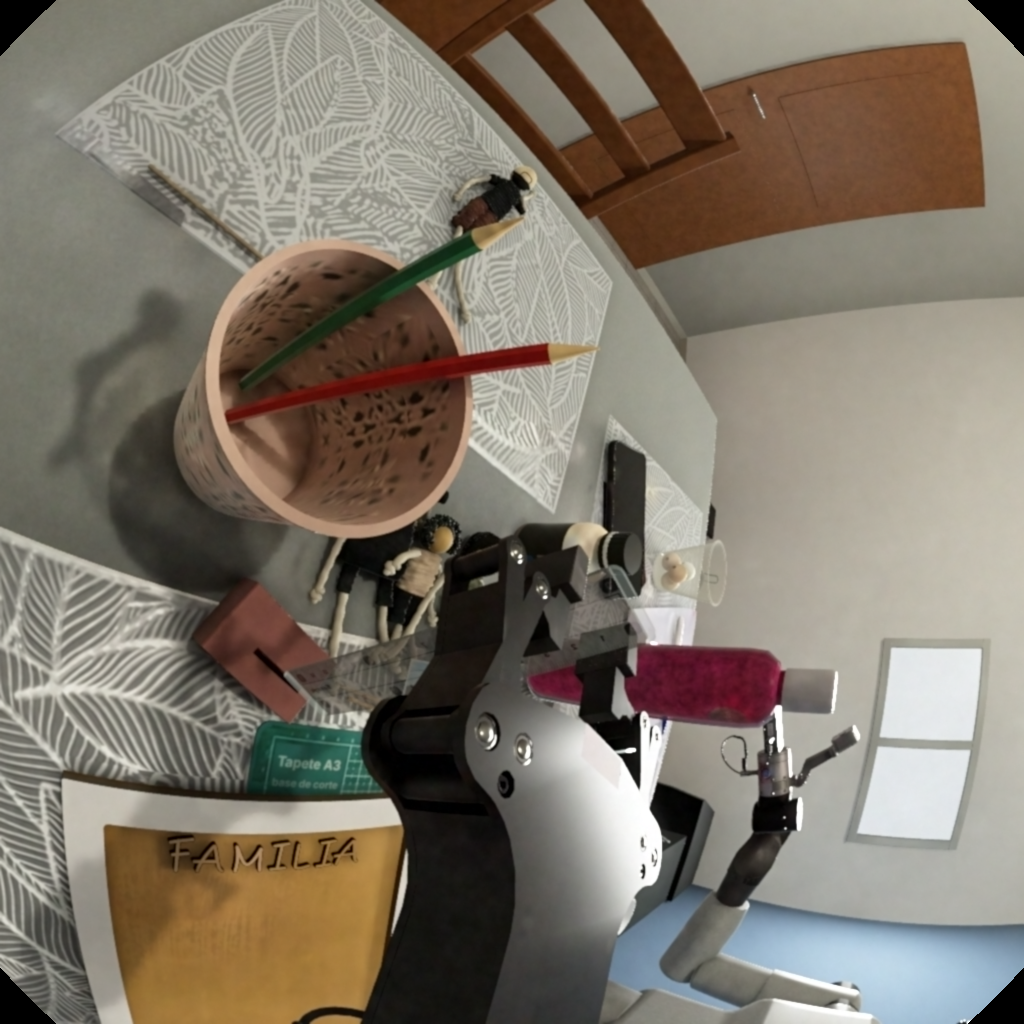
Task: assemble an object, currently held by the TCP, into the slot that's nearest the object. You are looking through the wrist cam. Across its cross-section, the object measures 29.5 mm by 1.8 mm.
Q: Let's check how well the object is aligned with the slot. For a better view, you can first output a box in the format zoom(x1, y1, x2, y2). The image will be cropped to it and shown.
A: zoom(170, 610, 460, 900)
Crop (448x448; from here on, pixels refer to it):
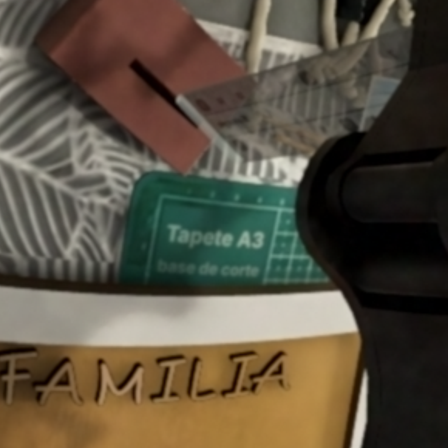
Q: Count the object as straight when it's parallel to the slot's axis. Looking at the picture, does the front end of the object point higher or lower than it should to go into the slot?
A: lower
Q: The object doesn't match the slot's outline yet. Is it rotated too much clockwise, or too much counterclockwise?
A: It's rotated too much clockwise.
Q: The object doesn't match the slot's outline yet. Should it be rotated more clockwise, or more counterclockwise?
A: It should be rotated more counterclockwise.
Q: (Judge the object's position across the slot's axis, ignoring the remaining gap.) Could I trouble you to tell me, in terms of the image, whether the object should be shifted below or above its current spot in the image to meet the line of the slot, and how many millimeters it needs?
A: Above, 12.9 mm
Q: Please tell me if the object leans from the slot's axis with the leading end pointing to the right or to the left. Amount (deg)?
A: left, 12 degrees
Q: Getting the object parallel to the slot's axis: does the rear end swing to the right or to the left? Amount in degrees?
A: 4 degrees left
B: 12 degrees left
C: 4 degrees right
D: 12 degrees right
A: B
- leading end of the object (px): [205, 130]
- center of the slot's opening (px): [166, 94]
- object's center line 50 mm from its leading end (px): [304, 109]
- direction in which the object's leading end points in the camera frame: [-0.82, 0.37, 0.43]
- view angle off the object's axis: 33 degrees
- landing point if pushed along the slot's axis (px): [202, 128]
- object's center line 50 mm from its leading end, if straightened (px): [283, 184]
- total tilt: 25 degrees
